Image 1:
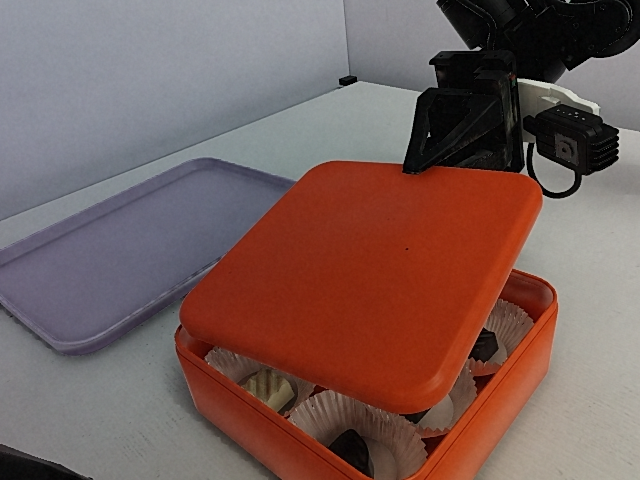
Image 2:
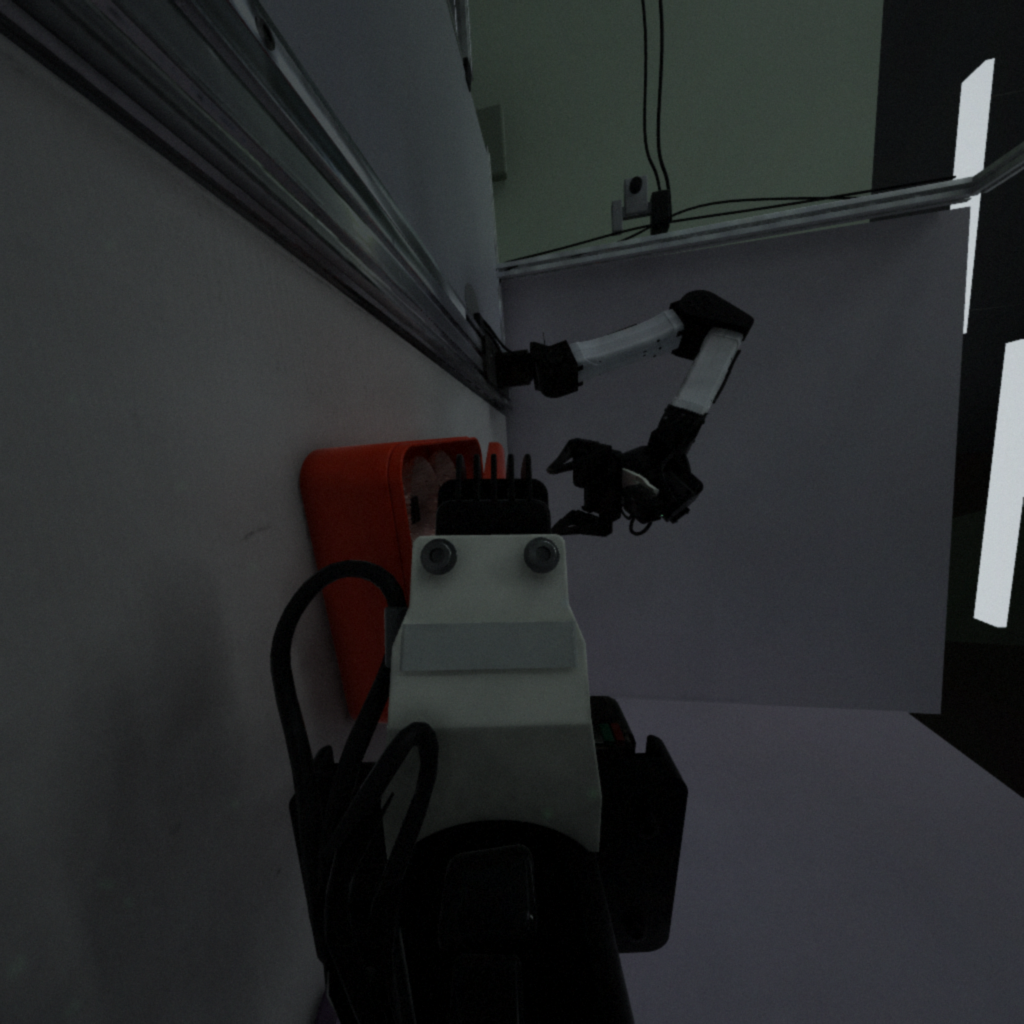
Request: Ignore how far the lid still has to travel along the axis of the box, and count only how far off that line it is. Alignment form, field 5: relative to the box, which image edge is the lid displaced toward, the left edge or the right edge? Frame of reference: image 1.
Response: Right edge
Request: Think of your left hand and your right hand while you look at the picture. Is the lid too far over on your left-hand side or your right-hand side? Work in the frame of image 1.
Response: It's too far over on the right-hand side.
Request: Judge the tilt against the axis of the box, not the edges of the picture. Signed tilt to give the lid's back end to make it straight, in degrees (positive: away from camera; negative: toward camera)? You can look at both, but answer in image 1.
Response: +5°
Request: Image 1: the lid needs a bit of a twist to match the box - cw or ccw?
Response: cw
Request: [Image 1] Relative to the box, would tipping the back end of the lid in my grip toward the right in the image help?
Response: Yes
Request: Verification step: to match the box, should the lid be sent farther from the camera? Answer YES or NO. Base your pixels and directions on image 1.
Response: NO
